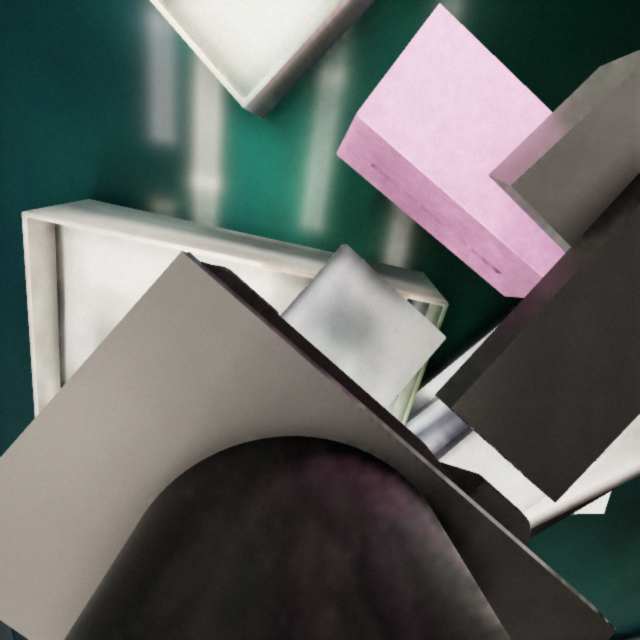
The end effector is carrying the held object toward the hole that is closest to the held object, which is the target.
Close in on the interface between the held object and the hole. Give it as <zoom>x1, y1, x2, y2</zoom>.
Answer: <zoom>250, 50, 620, 420</zoom>
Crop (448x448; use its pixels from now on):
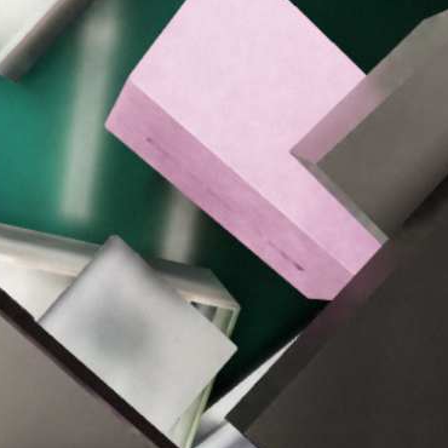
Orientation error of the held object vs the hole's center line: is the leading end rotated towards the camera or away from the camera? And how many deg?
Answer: away, 3 degrees
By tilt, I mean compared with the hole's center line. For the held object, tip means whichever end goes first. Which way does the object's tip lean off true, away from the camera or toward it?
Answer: Away
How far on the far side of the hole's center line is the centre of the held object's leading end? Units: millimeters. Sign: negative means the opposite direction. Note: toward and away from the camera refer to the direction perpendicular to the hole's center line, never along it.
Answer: 28
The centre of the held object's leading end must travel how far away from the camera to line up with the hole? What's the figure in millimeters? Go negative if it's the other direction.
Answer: -28
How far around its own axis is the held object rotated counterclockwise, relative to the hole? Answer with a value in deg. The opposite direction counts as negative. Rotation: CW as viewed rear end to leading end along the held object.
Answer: 1
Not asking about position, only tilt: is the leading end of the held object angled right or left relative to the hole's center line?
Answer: right
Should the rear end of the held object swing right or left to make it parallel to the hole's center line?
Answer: right
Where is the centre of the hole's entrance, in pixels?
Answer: (227, 206)
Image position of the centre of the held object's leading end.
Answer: (177, 291)
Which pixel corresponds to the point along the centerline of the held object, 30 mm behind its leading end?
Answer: (121, 356)
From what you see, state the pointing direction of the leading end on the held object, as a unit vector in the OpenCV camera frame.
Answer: [0.66, -0.75, 0.04]
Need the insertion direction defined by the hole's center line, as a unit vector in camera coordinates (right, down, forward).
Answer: [0.60, -0.80, -0.01]
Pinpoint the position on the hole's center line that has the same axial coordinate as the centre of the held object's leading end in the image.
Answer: (177, 273)
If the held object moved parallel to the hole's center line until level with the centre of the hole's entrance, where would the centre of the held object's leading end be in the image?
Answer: (219, 236)
